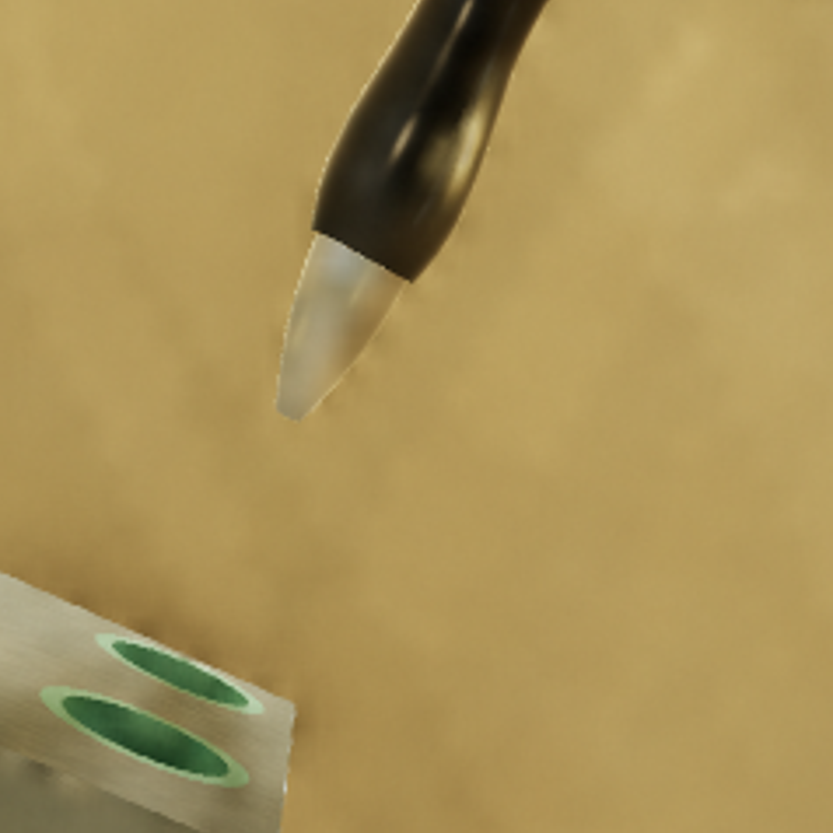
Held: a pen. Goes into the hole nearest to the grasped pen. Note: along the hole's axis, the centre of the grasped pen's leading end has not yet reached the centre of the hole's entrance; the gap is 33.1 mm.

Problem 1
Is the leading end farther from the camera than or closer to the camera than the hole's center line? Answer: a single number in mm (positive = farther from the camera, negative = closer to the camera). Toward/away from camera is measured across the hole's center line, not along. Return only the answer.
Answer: 6.5
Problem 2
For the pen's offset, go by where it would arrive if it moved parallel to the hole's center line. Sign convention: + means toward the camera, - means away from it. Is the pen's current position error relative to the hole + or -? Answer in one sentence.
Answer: The error is -.
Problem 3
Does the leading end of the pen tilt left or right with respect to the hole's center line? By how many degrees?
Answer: 1.1 deg left
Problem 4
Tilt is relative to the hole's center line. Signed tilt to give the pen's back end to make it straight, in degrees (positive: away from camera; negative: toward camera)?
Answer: +2.7°
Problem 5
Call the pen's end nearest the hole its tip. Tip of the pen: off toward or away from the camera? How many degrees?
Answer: Away, 2.7°
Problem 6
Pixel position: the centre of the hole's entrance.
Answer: x=146, y=735
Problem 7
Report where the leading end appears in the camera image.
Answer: x=286, y=419
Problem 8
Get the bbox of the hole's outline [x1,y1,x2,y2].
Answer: [61, 695, 229, 776]
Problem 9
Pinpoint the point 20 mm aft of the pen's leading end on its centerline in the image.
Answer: x=375, y=227
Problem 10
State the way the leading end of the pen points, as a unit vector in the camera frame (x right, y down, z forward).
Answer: [-0.46, 0.87, 0.20]
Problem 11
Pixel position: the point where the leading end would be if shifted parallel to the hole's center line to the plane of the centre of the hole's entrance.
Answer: x=151, y=722
